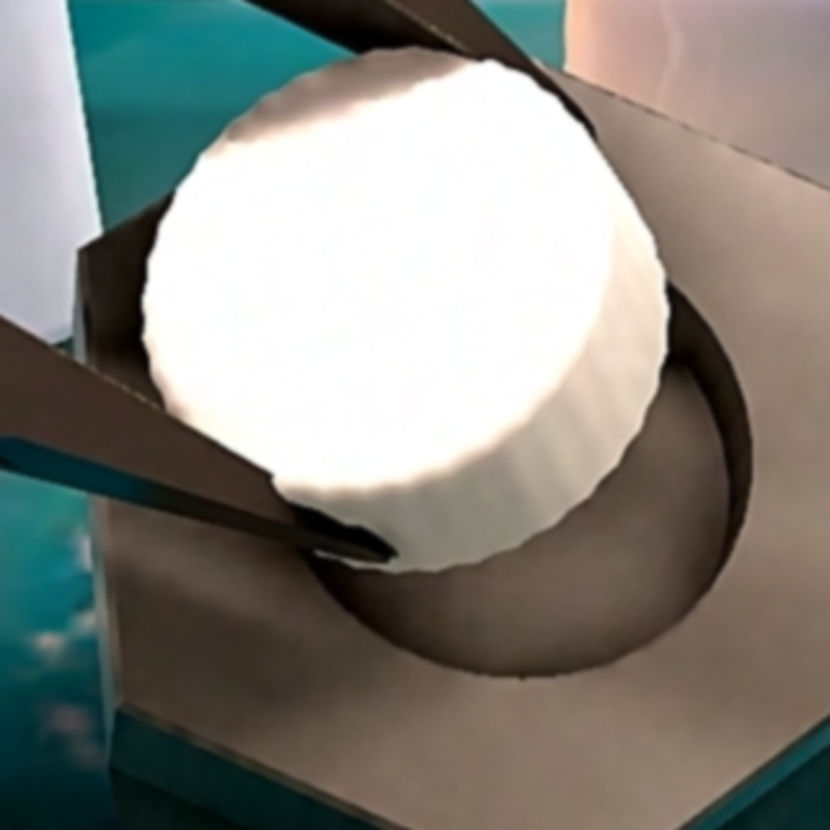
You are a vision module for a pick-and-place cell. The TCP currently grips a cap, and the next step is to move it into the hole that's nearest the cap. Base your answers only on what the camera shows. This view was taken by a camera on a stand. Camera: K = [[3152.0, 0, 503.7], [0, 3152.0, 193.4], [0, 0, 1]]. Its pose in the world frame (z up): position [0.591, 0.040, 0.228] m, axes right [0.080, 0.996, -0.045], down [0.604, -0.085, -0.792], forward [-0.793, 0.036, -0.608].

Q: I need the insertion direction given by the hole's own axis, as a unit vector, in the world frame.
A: [-0.46, -0.15, -0.87]
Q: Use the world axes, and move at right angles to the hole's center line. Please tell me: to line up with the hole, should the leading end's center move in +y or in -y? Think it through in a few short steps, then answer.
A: Move right ≈ 7.8 mm, along [0.30, 0.90, -0.31]
Move away from the camera ≈ -0.7 mm, along [-0.83, 0.41, 0.37]
y: 7.8 × 0.9 + -0.7 × 0.41 = 6.7 mm
So: +y
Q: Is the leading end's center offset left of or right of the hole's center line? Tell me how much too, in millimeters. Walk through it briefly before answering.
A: Leading end at [438, 346], hole at [511, 439]
Gap along the axis ≈ 10.4 mm
Pushed straight in, it lands at [421, 396]
Its miss has a component of 99.1 px left
Scale that way ≈ 12.62 px/mm
Offset = 99.1 / 12.62 = 7.9 mm
So: left, 7.9 mm
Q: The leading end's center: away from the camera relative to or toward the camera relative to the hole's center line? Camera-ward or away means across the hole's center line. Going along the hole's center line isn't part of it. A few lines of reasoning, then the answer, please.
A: Leading end at [438, 346], hole at [511, 439]
Gap along the axis ≈ 10.4 mm
Pushed straight in, it lands at [421, 396]
Its miss has a component of 8.0 px away from the camera
Scale that way ≈ 11.68 px/mm
Offset = 8.0 / 11.68 = 0.7 mm
So: away
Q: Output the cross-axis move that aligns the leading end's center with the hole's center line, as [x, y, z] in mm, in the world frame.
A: [2.9, 6.8, -2.7]
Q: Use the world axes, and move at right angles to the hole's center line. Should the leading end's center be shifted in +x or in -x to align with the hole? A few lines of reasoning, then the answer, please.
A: Move right ≈ 7.8 mm, along [0.30, 0.90, -0.31]
Move away from the camera ≈ -0.7 mm, along [-0.83, 0.41, 0.37]
x: 7.8 × 0.3 + -0.7 × -0.83 = 2.9 mm
So: +x
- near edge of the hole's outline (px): [428, 661]
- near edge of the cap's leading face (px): [364, 570]
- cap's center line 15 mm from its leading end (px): [368, 262]
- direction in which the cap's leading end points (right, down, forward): [0.32, 0.45, 0.84]
